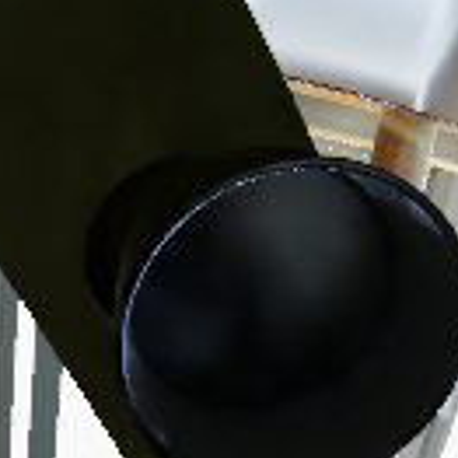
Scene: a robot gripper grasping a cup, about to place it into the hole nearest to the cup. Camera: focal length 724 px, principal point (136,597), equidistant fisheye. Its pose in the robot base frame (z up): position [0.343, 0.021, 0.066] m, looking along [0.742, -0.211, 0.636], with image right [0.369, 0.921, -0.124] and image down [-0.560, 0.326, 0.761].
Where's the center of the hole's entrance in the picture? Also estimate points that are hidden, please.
(195,260)
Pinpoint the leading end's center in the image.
(261,284)
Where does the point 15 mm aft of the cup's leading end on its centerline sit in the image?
(284,315)
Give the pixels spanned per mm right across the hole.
3.5
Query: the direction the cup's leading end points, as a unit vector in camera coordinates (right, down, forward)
[-0.13, -0.72, 0.69]
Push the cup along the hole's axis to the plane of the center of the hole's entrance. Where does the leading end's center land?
(195,220)
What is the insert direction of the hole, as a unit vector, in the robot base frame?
[0.87, -0.48, 0.00]
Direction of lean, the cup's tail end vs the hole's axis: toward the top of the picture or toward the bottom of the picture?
down
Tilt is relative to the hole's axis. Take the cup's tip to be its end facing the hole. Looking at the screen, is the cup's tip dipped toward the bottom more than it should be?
No
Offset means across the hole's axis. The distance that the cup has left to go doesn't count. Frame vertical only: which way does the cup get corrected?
Toward the bottom
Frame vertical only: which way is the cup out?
Toward the top
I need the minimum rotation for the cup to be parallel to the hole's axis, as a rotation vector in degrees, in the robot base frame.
[-3, -5, 1]
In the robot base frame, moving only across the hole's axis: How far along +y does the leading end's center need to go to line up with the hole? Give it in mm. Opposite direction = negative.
1.8
